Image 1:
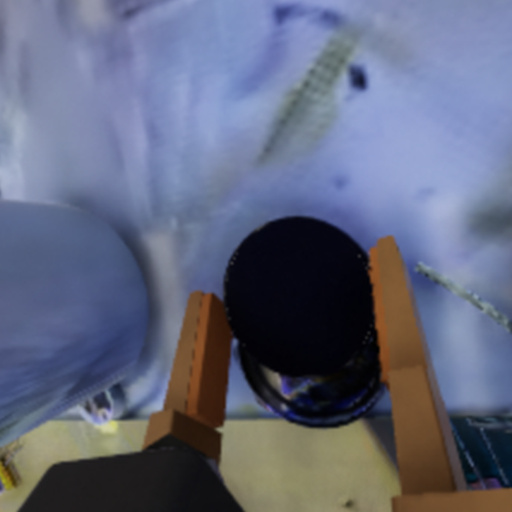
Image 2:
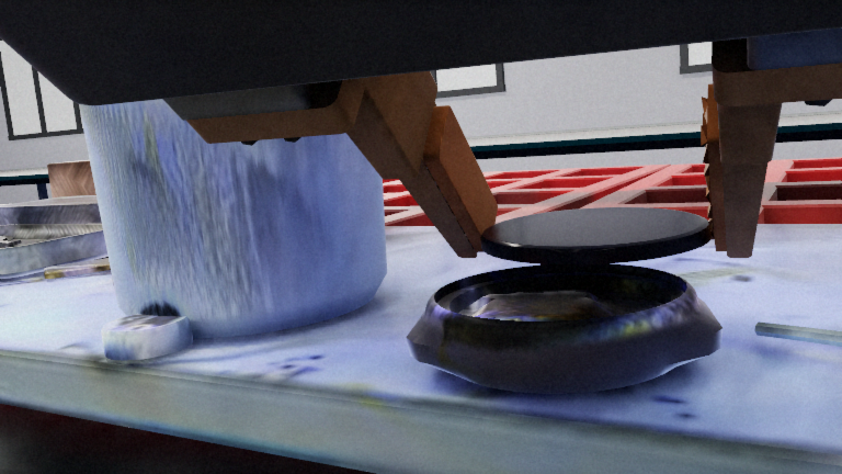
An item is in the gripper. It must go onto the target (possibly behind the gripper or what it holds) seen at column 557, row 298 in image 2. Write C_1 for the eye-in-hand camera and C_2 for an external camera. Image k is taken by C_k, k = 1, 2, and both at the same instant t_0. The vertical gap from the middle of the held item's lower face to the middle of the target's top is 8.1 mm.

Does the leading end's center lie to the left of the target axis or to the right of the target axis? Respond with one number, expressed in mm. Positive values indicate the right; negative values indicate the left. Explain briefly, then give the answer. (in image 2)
Leading end at (592, 239), target at (557, 298)
Gap along the axis ≈ 8.1 mm
Pushed straight on, it lands at (594, 278)
Its miss has a component of 38.0 px to the right
Scale that way ≈ 5.28 px/mm
Offset = 38.0 / 5.28 = 7.2 mm
Answer: 7.2
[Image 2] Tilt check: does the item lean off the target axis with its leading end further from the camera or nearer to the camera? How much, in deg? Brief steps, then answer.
Leading end at (592, 239)
10 mm back along its center line: (590, 189)
If it were straight, that would be at (590, 189)
The difference has a component of 0.2 px nearer to the camera
At about 0.54 px/mm, that's 0.2 / 0.54 = 0.4 mm
Its back end leans asin(0.4 / 10) = 2° that way, so its leading end points further from the camera
Answer: further, 2°
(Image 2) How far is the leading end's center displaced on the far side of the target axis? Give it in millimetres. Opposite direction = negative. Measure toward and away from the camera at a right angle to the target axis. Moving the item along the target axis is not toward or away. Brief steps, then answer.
Image 2: leading end at (592, 239), target at (557, 298)
Image 1: leading end at (299, 298), target at (311, 350)
Let g be the gap along the axis, d the offset away from image 2's camera, and s the offset to the right in image 2
s ≈ 7.2 mm
In image 2 it looks 11.5 mm out along the axis: 0.97 g + 0.24 d - 0.01 s = 11.5
In image 1 it looks -12.6 mm across the axis (down is positive): -0.96 d + 0.29 s = -12.6
Solving: g = 8.1 mm, d = 15.3 mm
Answer: 15.3
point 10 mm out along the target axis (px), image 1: (300, 360)
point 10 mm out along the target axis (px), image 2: (554, 245)
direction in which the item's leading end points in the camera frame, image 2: [0.09, 0.98, 0.18]
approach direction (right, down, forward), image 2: [0.08, 0.99, 0.15]
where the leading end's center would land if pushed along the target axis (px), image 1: (308, 294)
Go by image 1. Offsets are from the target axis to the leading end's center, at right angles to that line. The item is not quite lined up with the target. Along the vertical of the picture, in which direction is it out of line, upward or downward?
Upward
